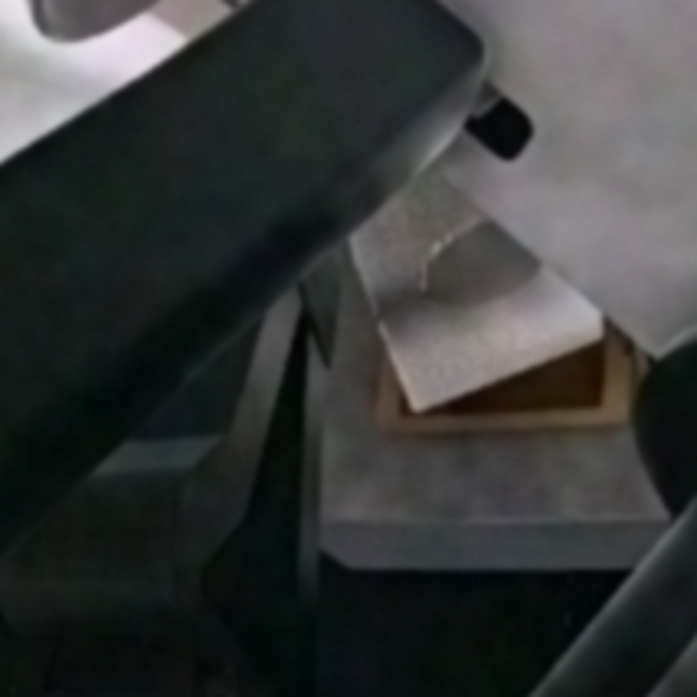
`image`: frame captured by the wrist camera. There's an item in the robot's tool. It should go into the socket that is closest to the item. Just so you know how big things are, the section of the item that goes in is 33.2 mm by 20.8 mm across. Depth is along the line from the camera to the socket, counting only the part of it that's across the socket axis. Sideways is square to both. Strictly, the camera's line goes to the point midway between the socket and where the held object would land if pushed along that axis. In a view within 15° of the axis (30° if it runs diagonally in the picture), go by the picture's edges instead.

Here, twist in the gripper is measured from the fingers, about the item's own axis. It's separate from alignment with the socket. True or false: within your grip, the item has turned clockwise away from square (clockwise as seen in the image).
False
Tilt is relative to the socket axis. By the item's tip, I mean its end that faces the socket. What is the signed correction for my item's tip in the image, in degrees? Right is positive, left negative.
12°
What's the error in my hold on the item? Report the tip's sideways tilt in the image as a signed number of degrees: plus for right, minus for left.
-12°
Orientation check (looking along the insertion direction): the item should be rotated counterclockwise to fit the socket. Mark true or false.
False
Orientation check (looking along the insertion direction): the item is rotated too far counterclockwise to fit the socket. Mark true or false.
True
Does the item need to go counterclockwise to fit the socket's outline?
No
